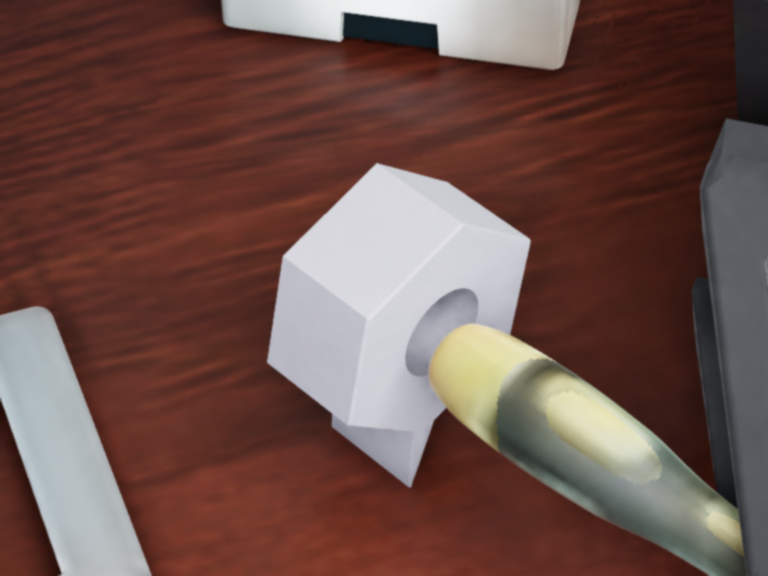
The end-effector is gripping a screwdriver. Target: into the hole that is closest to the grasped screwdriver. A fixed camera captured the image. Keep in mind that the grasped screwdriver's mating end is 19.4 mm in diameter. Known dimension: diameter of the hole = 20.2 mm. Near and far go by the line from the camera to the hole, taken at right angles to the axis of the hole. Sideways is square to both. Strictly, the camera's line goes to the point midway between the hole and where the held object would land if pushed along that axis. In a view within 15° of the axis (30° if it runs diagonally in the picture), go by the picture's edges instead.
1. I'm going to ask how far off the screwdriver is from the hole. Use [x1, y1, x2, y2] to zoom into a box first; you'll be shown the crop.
[330, 160, 720, 550]
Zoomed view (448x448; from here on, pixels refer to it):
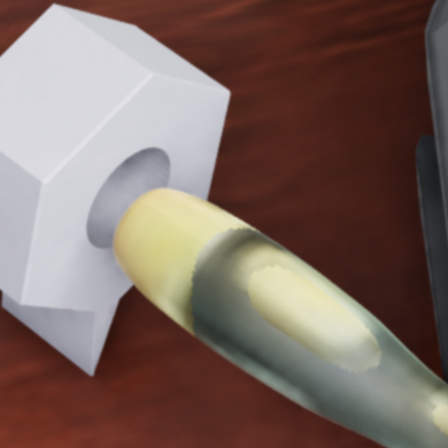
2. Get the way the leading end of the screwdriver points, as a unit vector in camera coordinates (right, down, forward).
[-0.75, -0.52, 0.42]
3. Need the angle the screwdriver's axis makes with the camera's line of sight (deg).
67
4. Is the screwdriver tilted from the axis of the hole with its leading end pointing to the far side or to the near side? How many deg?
6° to the near side
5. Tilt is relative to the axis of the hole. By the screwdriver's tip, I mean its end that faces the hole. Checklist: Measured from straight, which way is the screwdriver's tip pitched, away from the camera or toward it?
The tip is pitched 6° toward the camera.
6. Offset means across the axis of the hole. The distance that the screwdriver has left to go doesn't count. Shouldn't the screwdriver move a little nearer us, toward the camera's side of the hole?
No
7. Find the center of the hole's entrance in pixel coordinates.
(128, 198)
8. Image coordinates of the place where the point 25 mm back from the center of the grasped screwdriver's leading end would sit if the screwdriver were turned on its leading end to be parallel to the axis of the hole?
(238, 296)
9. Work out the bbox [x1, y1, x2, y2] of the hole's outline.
[86, 147, 170, 248]
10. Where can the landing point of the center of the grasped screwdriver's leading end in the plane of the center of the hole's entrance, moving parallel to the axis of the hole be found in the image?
(112, 203)
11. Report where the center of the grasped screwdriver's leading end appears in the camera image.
(131, 217)
